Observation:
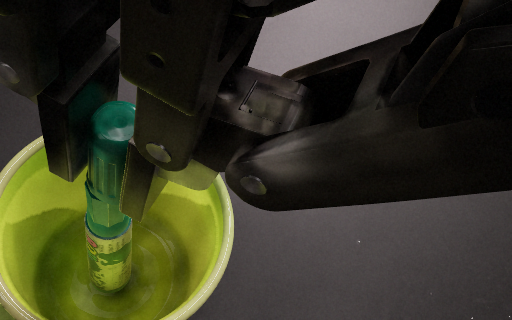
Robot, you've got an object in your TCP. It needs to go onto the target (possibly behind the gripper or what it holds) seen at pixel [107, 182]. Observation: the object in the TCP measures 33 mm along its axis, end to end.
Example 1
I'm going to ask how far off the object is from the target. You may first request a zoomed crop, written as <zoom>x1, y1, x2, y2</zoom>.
<zoom>40, 100, 190, 250</zoom>
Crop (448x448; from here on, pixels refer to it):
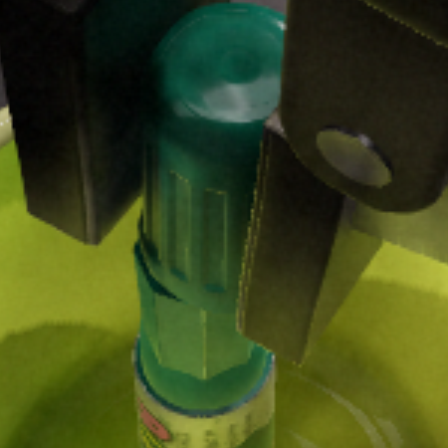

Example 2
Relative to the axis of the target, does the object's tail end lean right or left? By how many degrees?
0°

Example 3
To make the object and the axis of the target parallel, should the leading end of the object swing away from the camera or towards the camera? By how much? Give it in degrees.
1° towards

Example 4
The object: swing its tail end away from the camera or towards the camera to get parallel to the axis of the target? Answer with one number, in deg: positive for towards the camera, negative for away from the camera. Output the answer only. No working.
-1

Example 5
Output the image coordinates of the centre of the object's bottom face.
x=232, y=234

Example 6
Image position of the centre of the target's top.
x=202, y=247

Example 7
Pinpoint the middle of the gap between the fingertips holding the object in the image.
x=222, y=201

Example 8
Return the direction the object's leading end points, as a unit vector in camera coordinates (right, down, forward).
[-0.27, 0.44, 0.86]

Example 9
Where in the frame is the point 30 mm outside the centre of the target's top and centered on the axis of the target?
x=197, y=98

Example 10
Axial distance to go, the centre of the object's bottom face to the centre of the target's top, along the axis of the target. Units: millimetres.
2.6 mm

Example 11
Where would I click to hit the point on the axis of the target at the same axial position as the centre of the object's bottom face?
x=201, y=236

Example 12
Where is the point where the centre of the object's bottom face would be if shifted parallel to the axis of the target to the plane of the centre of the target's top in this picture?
x=232, y=245

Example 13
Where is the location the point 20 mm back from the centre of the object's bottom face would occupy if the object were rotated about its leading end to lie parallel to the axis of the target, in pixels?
x=234, y=139
